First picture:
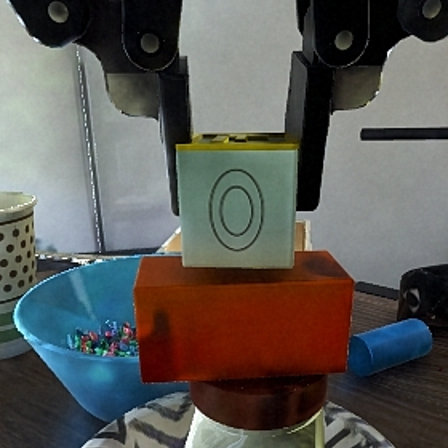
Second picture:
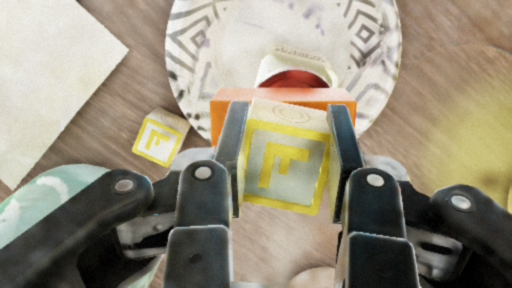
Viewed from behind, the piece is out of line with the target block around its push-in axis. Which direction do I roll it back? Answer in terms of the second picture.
Counterclockwise
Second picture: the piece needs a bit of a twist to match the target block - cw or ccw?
ccw
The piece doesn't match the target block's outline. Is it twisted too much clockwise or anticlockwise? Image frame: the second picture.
clockwise
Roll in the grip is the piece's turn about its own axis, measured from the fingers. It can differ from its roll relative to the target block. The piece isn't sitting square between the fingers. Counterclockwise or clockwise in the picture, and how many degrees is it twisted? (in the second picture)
Clockwise, 10°
